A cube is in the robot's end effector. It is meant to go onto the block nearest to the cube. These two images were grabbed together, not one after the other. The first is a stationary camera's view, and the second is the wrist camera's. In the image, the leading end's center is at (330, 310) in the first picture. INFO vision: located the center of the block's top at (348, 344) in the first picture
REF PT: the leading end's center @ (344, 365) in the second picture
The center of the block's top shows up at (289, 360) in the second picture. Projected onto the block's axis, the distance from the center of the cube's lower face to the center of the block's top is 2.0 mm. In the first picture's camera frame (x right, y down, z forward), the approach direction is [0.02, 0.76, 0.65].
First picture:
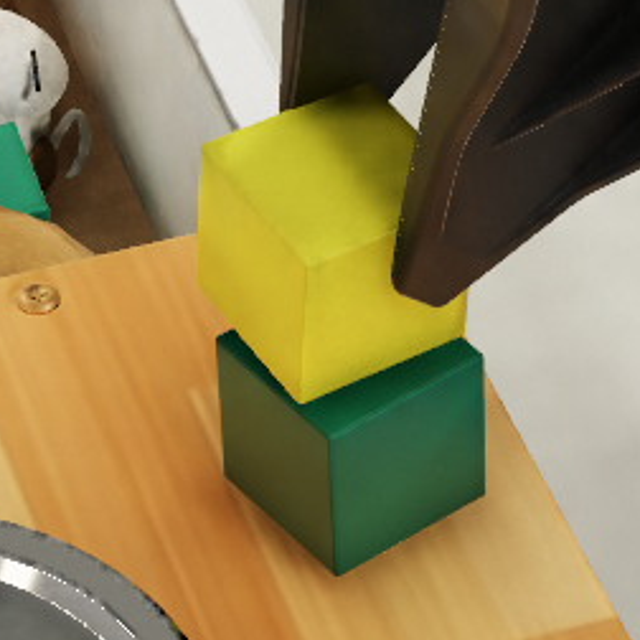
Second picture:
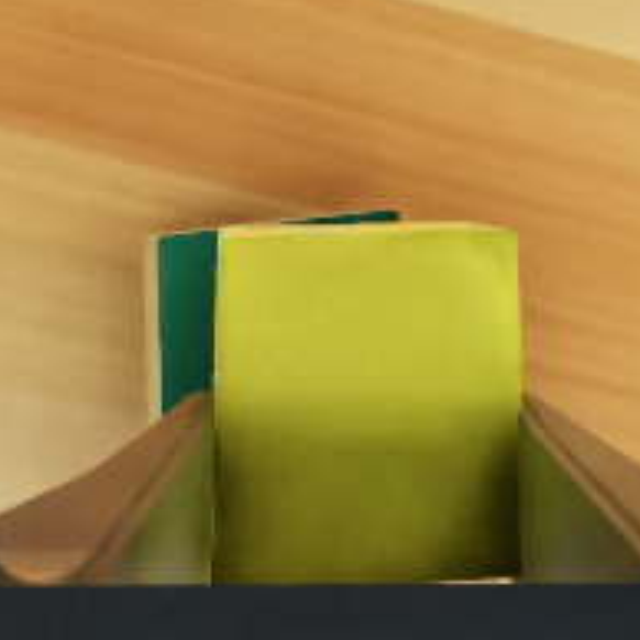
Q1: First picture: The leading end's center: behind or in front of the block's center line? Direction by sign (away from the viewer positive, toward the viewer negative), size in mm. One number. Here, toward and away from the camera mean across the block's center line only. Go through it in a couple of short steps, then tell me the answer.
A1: Leading end at (330, 310), block at (348, 344)
Gap along the axis ≈ 2.0 mm
Pushed straight on, it lands at (330, 320)
Its miss has a component of 24.8 px away from the viewer
Scale that way ≈ 4.47 px/mm
Offset = 24.8 / 4.47 = 5.5 mm
So: 5.5
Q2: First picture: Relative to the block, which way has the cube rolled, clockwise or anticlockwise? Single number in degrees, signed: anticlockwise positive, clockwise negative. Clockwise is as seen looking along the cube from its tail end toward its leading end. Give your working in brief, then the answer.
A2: Across its leading end, its midline runs from (246, 345) to (412, 276)
Matched to the block, that would run from (250, 349) to (408, 272)
So it's rolled about 4° clockwise
So: -4
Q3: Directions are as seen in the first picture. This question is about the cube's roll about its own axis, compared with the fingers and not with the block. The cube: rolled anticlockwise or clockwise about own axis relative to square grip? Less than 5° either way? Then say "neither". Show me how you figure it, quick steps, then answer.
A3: Across its leading end, its midline runs from (246, 345) to (412, 276)
Square in the fingers, that would run from (244, 344) to (414, 277)
So it's rolled about 1° anticlockwise
So: neither
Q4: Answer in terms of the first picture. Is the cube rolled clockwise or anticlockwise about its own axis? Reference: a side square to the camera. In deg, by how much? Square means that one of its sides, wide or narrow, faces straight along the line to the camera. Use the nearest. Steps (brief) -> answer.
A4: Across its leading end, its midline runs from (246, 345) to (412, 276)
Square to the camera, that would run from (231, 304) to (428, 316)
So it's rolled about 35° anticlockwise
So: Anticlockwise, 35°
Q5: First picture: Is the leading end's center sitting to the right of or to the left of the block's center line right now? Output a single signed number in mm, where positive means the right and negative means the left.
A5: -2.6
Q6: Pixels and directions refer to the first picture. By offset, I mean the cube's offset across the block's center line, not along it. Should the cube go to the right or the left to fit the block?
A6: It should go to the right.
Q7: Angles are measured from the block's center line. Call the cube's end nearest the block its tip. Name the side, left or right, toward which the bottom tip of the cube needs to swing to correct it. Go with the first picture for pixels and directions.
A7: right
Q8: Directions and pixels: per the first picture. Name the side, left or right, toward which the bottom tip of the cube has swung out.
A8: left
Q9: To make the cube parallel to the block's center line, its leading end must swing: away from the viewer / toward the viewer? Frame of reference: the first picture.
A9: Toward
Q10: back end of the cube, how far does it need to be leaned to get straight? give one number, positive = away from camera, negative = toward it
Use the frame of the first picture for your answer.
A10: +3°
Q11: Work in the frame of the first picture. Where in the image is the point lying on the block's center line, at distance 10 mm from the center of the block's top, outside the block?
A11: (347, 294)
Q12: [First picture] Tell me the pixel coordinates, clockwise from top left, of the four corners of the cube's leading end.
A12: (194, 285), (359, 217), (467, 336), (299, 407)
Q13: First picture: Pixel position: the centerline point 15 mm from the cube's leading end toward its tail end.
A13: (334, 238)
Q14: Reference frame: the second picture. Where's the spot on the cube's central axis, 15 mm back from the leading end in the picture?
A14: (357, 384)
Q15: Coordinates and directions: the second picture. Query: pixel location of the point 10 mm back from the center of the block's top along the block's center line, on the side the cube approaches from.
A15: (302, 368)
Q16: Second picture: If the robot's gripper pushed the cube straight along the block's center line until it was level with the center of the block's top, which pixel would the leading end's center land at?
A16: (341, 364)
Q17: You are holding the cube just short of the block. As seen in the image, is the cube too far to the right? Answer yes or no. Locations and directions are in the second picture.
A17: Yes
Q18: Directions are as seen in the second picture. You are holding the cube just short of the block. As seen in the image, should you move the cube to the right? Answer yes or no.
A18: No
